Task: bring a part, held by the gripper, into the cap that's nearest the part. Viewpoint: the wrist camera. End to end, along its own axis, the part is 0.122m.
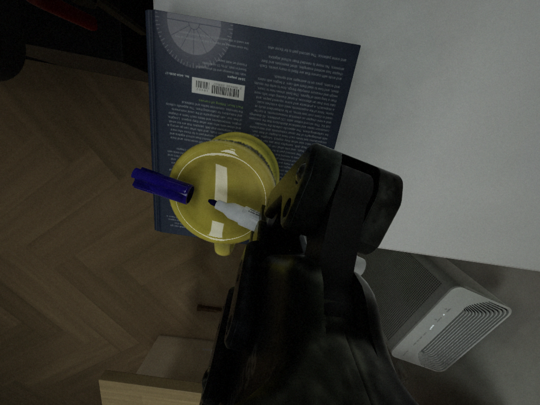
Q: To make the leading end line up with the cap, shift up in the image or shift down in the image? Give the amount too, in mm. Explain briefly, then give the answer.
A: Leading end at (208, 200), cap at (190, 194)
Gap along the axis ≈ 13.2 mm
Pushed straight in, it lands at (190, 194)
Its miss has a component of 0.4 px up in the image
Scale that way ≈ 1.35 px/mm
Offset = 0.4 / 1.35 = 0.3 mm
Final answer: Down, 0.3 mm
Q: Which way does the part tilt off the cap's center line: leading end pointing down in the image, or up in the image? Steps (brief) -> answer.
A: Leading end at (208, 200)
50 mm back along its center line: (268, 226)
If it were straight, that would be at (270, 220)
The difference has a component of 6.0 px down in the image
At about 1.32 px/mm, that's 6.0 / 1.32 = 4.5 mm
Its back end leans asin(4.5 / 50) = 5° that way, so its leading end points up in the image
Final answer: Up
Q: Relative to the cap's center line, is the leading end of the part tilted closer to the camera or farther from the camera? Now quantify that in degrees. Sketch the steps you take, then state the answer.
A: If it were straight, the part would be seen about 81° from end-on
It's seen about 70° from end-on
Its back end leans 81 - 70 = 11° closer to the camera, so its leading end points farther from the camera
Final answer: Farther, 11 degrees
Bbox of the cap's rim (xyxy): [186, 186, 193, 203]
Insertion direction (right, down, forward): [-0.94, -0.32, -0.12]
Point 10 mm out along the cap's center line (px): (203, 199)
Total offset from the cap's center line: 1.7 mm
